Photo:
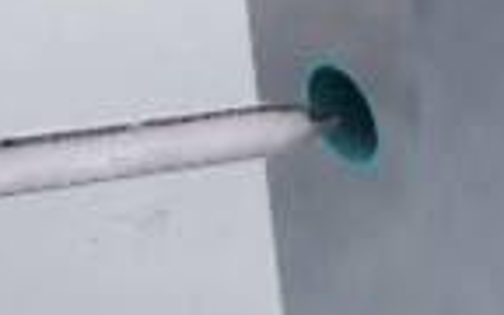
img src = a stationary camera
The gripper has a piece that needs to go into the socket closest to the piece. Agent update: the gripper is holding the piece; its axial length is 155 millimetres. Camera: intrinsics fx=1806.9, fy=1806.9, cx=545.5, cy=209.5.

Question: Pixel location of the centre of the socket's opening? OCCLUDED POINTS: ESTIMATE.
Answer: (342, 115)
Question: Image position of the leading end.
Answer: (335, 120)
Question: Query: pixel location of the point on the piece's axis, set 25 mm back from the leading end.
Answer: (29, 160)
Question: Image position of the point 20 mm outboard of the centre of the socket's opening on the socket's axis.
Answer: (128, 210)
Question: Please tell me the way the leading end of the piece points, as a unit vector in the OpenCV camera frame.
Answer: [0.79, -0.14, 0.60]
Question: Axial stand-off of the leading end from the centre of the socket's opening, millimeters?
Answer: 2.1 mm
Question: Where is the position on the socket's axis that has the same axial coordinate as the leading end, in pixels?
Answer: (321, 124)
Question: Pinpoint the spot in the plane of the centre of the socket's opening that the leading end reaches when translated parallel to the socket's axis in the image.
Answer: (356, 110)
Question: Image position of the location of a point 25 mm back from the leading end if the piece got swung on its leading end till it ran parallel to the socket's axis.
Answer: (55, 245)
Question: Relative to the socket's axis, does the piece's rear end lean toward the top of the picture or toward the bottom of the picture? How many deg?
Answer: Up, 14°
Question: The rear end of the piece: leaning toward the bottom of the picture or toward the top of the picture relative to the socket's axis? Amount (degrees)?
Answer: Up, 14°
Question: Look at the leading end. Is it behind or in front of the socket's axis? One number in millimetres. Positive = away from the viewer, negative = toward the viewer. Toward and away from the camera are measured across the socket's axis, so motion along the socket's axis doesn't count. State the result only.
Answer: -2.3
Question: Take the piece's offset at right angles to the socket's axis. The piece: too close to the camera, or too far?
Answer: Too close
